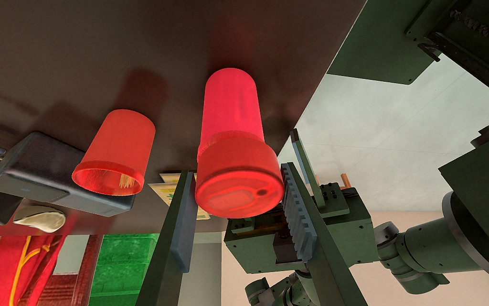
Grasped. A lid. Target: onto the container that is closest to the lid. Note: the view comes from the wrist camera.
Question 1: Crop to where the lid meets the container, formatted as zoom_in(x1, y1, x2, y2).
zoom_in(150, 120, 300, 270)
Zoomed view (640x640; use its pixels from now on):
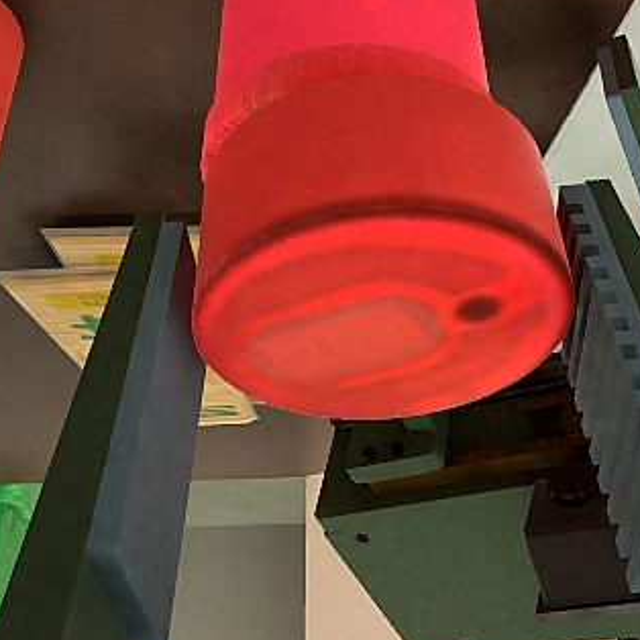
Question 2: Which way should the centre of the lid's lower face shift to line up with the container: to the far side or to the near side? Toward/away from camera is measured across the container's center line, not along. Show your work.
Leading end at x=377, y=203, container at x=355, y=179
Gap along the axis ≈ 5.9 mm
Pushed straight on, it lands at x=375, y=170
Its miss has a component of 7.5 px to the near side
Scale that way ≈ 3.51 px/mm
Offset = 7.5 / 3.51 = 2.1 mm
Answer: Far side
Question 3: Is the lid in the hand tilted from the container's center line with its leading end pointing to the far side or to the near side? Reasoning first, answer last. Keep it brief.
If it were straight, the lid would be seen about 59° from end-on
It's seen about 49° from end-on
Its tail end leans 59 - 49 = 10° to the near side, so its leading end points to the far side
Answer: Far side
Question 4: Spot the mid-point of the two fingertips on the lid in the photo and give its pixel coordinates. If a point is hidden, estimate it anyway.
x=380, y=261
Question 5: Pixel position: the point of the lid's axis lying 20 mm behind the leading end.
x=385, y=316
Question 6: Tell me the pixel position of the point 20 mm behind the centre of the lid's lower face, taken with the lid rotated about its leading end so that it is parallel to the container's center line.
x=383, y=327
